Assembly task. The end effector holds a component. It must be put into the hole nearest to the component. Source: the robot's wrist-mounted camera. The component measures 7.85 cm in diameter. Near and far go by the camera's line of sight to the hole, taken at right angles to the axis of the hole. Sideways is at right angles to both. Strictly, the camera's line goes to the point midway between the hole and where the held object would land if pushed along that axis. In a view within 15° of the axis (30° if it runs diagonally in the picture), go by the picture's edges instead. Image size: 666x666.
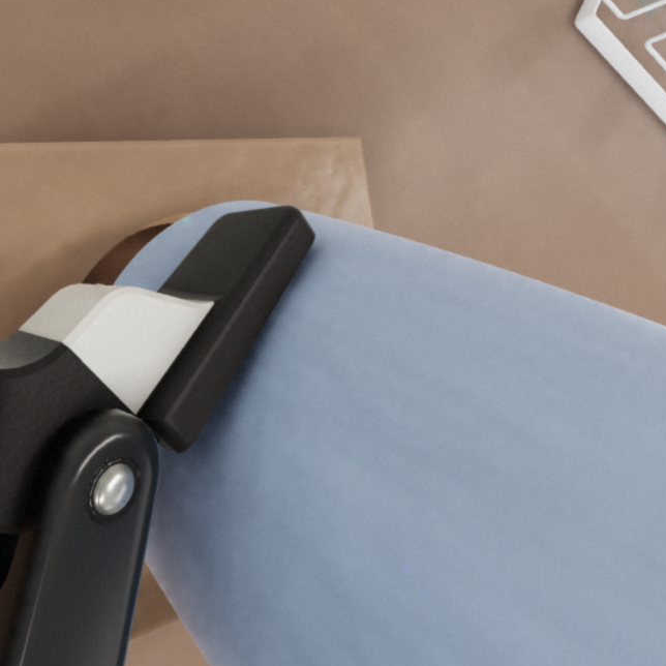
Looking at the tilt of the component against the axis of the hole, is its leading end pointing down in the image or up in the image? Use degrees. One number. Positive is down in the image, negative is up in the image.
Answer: -4
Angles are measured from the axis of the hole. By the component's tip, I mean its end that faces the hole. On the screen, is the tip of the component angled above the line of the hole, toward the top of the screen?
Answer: Yes
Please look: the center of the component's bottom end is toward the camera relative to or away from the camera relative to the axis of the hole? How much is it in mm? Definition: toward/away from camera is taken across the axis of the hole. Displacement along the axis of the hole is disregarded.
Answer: 1 mm away
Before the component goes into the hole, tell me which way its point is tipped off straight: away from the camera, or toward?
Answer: Toward
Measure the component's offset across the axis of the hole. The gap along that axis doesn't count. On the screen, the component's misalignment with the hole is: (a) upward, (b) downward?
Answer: (a) upward
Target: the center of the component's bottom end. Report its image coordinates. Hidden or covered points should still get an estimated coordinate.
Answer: (238, 353)
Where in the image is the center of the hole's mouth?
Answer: (206, 354)
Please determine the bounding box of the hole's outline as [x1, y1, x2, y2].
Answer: [50, 212, 331, 525]
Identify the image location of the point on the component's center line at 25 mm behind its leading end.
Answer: (297, 394)
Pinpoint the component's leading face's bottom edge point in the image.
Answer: (152, 519)
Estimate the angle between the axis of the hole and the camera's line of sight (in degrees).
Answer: 18
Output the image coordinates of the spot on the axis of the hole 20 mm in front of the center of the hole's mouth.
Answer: (227, 367)
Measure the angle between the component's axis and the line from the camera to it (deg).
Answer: 37
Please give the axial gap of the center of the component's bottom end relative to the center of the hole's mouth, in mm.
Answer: 21
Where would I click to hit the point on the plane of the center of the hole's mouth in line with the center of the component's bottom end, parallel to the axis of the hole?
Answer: (215, 342)
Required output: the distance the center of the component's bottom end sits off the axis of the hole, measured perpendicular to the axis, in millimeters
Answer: 4
